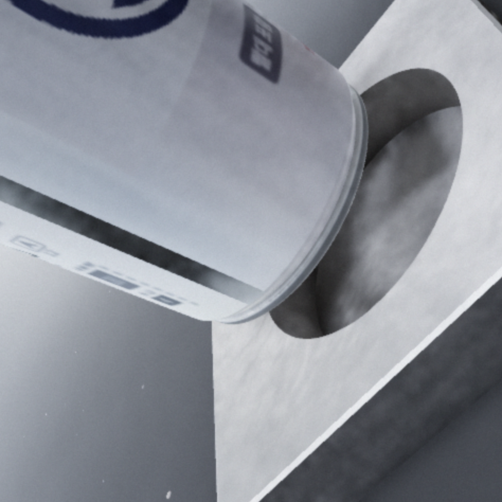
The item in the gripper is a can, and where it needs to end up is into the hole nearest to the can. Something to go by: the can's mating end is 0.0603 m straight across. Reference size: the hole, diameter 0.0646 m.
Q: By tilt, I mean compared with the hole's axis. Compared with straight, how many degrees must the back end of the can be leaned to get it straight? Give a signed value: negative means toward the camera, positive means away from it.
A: +4°
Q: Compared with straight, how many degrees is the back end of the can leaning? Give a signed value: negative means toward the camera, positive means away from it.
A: -4°
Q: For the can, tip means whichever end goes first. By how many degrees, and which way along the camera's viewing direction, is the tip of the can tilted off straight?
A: 4° away from the camera
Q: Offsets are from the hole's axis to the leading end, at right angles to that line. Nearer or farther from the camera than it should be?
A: farther
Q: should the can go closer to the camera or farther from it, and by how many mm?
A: closer to the camera, 8.3 mm
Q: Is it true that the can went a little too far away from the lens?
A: Yes
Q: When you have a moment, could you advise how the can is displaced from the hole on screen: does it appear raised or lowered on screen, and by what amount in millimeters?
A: Lowered, 8.2 mm
